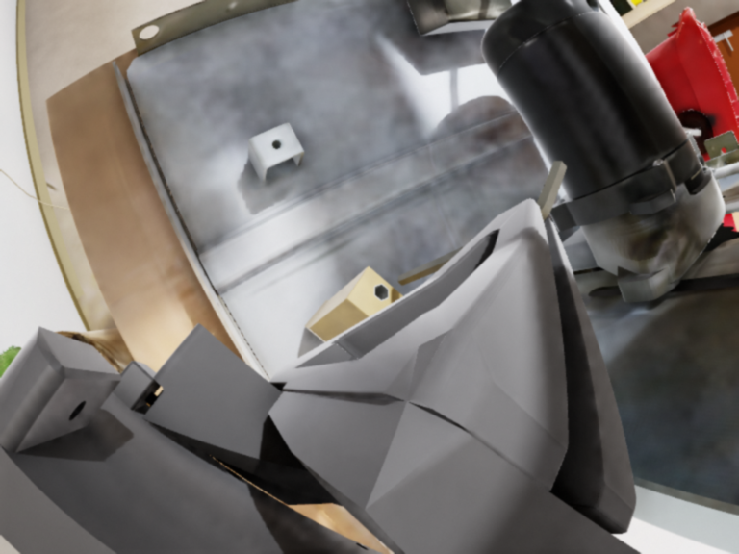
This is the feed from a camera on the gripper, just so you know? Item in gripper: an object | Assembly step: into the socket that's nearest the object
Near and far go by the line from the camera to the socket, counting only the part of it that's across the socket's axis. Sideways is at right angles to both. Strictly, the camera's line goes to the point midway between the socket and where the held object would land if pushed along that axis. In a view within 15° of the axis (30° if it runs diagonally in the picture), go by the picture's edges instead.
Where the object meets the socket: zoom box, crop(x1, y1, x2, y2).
crop(360, 220, 460, 320)
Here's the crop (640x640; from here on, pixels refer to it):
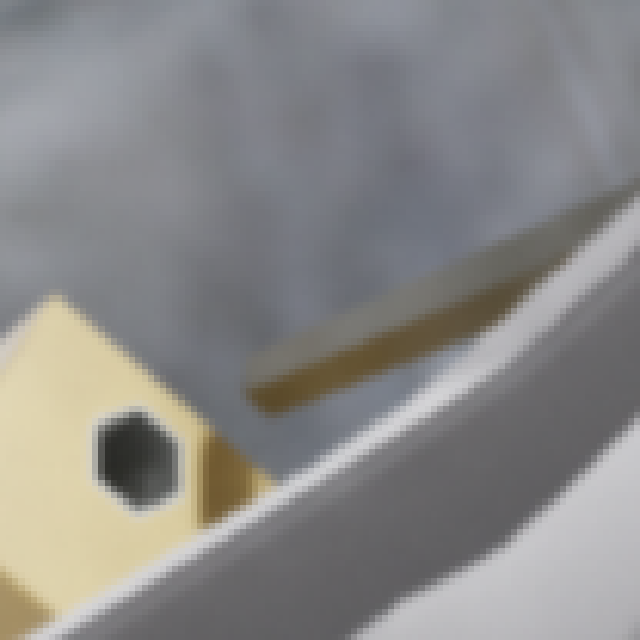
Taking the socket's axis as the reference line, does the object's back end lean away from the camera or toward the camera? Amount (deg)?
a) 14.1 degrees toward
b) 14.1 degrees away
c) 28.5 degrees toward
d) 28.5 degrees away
a
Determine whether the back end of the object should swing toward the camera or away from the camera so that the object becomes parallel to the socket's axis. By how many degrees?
Away, 14.1 degrees
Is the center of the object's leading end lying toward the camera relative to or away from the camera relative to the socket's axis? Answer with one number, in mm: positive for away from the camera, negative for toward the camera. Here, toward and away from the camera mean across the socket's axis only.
+8.2
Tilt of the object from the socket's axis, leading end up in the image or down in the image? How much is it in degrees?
Up, 5.6 degrees
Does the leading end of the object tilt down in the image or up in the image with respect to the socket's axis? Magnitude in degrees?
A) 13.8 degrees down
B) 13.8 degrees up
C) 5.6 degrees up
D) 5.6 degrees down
C
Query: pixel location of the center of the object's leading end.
(272, 381)
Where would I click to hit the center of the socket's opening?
(138, 460)
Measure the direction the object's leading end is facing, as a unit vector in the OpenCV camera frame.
[-0.38, 0.21, 0.90]
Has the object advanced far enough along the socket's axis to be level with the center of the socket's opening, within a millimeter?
No
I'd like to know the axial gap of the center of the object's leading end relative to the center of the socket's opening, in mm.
7.6 mm
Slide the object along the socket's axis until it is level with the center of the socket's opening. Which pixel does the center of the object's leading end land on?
(214, 422)
